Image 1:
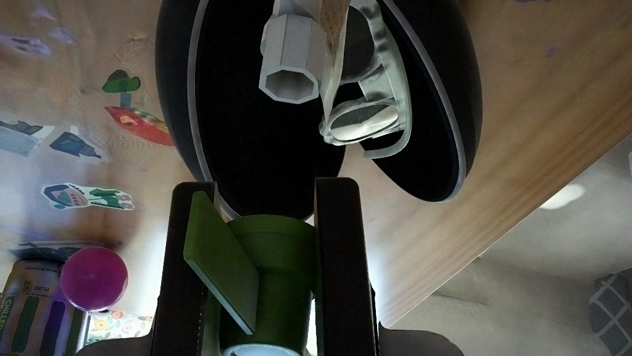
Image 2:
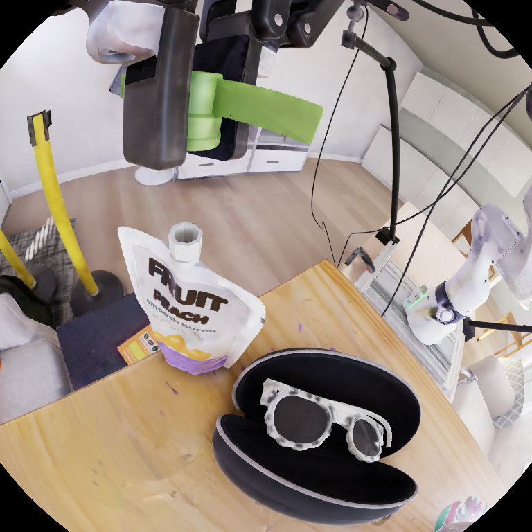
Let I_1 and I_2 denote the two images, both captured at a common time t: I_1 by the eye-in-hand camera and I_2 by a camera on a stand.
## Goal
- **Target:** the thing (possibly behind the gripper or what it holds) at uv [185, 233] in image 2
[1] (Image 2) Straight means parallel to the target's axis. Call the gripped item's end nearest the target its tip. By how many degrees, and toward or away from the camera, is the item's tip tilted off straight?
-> 4 degrees, toward the camera.
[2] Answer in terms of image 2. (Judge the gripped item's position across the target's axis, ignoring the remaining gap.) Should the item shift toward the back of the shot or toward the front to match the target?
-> Toward the front
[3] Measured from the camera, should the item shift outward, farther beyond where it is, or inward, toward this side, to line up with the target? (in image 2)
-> Inward
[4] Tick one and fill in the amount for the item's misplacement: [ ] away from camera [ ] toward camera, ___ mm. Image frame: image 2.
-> Away from camera, 3.0 mm
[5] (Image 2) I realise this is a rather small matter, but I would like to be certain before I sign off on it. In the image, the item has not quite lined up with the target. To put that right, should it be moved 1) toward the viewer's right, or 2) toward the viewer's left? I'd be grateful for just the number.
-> 1
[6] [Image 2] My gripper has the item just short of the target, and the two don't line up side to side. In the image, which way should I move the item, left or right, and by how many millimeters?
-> Right, 1.7 mm
